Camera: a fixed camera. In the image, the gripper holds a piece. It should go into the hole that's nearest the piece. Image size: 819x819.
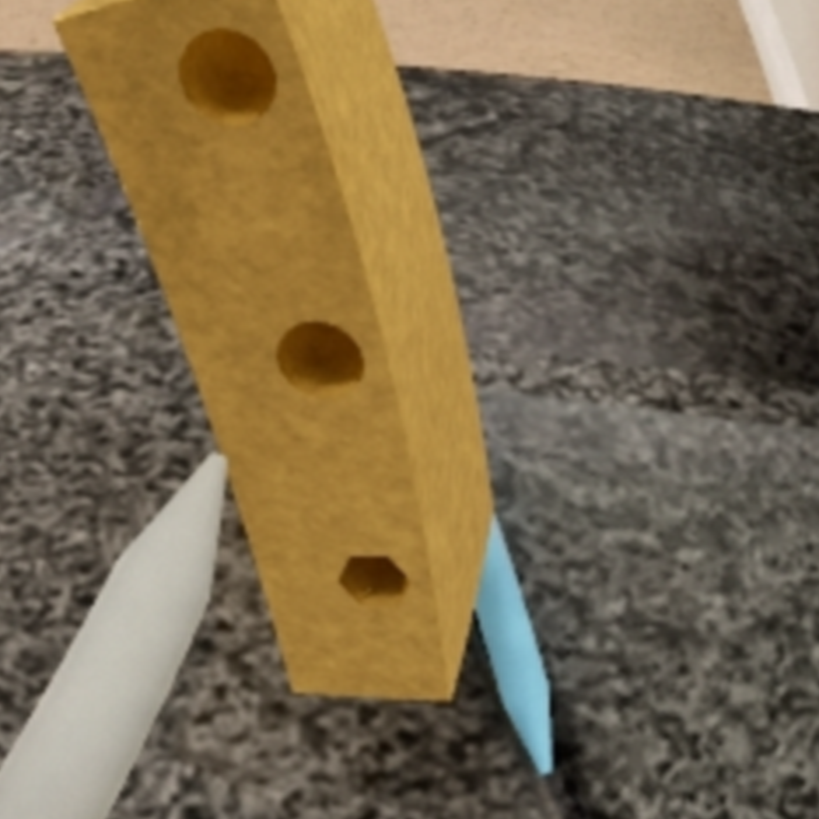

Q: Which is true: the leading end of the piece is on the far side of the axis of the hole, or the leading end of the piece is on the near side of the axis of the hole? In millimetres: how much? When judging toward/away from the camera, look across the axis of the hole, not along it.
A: far side, 1 mm
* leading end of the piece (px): (217, 460)
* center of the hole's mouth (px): (320, 361)
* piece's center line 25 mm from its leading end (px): (154, 597)
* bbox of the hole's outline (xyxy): [276, 321, 364, 399]
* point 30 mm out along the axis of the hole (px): (270, 481)
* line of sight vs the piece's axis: 49.6°
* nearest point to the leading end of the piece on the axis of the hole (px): (271, 479)
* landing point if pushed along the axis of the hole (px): (273, 346)
